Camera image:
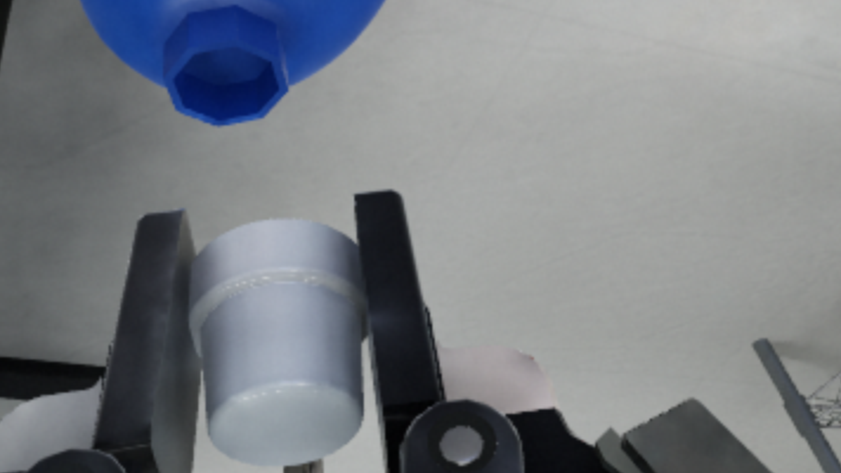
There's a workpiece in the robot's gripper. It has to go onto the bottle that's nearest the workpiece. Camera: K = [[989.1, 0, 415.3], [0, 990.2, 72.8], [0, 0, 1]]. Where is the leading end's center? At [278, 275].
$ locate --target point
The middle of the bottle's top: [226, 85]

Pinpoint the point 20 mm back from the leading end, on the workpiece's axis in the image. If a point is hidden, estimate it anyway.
[286, 403]

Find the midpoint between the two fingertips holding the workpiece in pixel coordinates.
[278, 255]

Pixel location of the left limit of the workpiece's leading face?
[187, 282]

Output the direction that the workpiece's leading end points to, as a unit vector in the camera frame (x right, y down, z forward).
[-0.15, -0.65, 0.75]

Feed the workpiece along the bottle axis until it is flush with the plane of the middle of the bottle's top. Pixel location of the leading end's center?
[268, 103]

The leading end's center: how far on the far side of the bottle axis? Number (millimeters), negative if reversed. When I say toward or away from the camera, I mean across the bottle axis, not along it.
+4.6

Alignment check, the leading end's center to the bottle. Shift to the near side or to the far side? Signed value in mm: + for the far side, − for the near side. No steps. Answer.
-4.6

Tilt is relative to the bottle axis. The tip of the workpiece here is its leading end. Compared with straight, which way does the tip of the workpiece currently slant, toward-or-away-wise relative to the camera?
Away from the camera

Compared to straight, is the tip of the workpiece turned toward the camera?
No

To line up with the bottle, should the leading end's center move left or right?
Left
